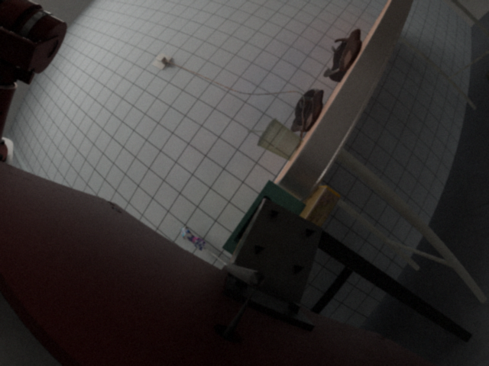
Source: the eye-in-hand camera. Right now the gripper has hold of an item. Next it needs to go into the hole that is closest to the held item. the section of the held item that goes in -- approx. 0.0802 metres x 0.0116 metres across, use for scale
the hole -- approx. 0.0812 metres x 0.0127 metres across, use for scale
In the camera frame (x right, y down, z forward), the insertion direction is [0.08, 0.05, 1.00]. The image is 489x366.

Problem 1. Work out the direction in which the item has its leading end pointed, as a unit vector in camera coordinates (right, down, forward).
[0.15, -0.14, 0.98]
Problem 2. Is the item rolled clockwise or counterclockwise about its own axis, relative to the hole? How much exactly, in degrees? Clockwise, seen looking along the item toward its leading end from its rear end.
6° counterclockwise
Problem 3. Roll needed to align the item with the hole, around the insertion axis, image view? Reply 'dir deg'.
cw 6
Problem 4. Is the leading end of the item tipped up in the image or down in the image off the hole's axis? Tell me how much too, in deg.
Hard to tell from this view: probably between 35° up and 3° up. I'd look again from closer, or from another side.
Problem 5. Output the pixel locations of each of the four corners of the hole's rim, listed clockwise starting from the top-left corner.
(265, 195), (272, 200), (240, 245), (233, 240)
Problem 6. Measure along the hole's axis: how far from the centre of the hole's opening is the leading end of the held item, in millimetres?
Hard to tell when looking along the axis: probably 4 to 37 mm. A look from the side would help.
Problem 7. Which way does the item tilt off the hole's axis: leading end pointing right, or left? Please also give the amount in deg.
Can't tell exactly from this view: somewhere between 24° left and 9° right. A closer look or another angle would help.
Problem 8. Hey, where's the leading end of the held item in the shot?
(253, 223)
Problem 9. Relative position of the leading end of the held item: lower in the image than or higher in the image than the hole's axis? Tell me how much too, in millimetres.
0.4 mm lower
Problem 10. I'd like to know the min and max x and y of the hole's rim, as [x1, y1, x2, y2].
[233, 195, 272, 245]
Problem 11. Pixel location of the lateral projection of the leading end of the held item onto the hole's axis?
(251, 223)
